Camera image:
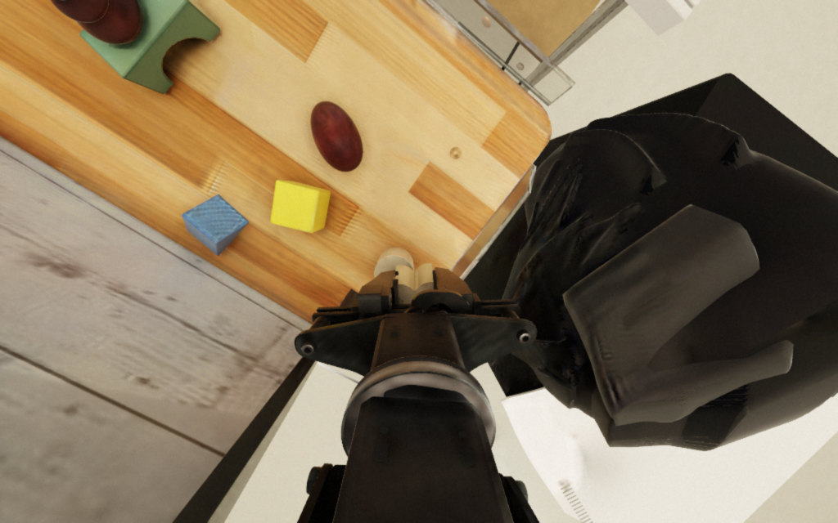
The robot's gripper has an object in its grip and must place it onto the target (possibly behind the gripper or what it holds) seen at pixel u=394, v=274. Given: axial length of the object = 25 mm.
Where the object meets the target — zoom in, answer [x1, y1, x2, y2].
[330, 180, 480, 330]
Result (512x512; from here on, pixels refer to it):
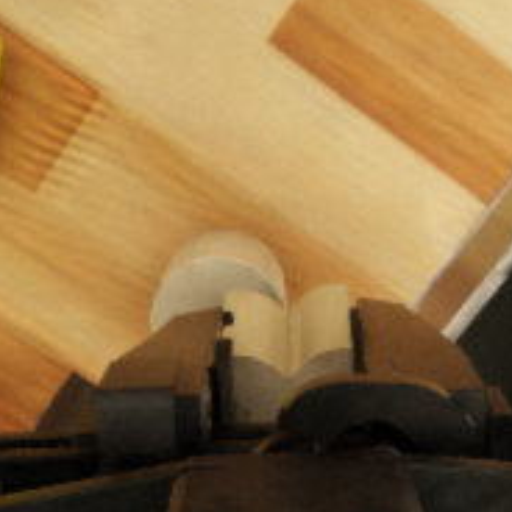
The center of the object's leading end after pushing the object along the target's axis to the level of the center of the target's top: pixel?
[288, 322]
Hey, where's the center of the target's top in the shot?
[218, 322]
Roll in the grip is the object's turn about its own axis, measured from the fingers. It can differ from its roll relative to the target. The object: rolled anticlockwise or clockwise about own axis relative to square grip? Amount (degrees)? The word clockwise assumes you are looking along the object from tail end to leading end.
anticlockwise, 2 degrees
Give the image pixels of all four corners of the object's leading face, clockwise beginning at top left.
[222, 290], [347, 282], [352, 390], [234, 398]
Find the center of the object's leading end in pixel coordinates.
[289, 341]
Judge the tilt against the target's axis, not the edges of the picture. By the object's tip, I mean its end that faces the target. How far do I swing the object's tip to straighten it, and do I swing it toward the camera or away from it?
11°, away from the camera
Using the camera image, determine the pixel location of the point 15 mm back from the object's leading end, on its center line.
[290, 381]
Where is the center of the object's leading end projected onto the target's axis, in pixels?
[214, 342]
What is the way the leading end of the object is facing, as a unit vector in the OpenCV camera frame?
[-0.03, -0.42, 0.91]
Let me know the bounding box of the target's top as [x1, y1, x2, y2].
[150, 257, 286, 385]
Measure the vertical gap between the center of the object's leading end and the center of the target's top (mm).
13.7 mm
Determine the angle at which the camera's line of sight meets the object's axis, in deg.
29 degrees
